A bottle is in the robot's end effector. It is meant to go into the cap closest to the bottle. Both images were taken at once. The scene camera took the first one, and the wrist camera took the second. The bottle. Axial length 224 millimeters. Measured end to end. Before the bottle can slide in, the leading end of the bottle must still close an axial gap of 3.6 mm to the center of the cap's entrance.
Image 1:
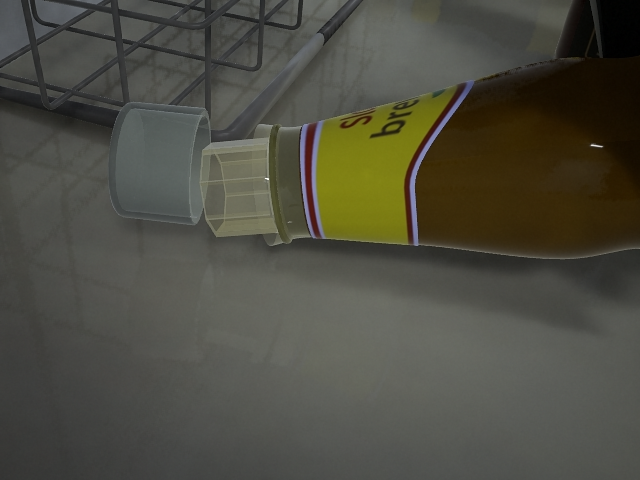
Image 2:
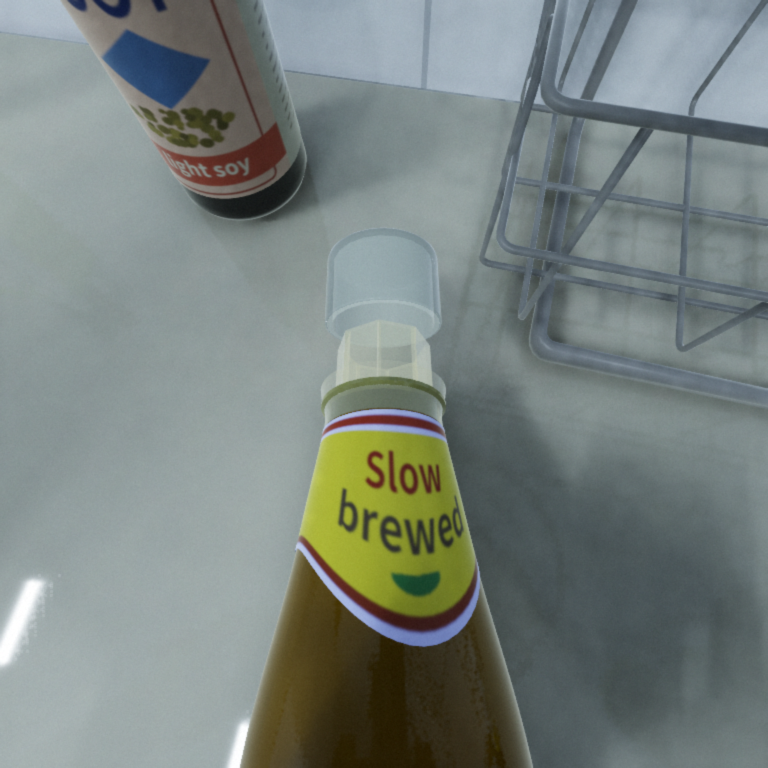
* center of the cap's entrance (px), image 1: [200, 167]
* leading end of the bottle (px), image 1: [213, 189]
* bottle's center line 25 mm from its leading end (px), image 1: [302, 182]
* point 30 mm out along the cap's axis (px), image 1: [309, 178]
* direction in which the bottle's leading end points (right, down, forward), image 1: [-0.99, 0.07, 0.13]
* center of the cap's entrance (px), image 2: [383, 326]
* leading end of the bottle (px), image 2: [383, 347]
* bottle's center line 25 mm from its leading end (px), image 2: [383, 427]
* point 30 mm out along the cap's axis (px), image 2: [384, 434]
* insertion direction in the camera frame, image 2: [-0.01, -0.96, 0.29]
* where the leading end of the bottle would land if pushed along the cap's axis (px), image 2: [383, 336]
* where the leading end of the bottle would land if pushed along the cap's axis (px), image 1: [200, 188]

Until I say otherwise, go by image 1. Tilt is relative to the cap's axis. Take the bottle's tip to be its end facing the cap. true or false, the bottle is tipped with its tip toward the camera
false

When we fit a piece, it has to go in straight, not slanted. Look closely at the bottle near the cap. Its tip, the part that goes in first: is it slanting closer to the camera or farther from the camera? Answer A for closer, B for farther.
B

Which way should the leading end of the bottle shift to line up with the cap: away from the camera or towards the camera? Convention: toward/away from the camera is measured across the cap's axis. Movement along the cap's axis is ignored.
towards

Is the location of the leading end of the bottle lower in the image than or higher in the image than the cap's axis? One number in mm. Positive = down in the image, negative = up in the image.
6

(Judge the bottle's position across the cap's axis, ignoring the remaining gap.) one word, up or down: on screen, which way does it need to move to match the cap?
up

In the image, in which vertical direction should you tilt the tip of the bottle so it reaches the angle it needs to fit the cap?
Up

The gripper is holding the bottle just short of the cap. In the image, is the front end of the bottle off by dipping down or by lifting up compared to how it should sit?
down

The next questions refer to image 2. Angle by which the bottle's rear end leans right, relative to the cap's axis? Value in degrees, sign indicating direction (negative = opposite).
0

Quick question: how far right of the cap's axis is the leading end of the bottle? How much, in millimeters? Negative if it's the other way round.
0
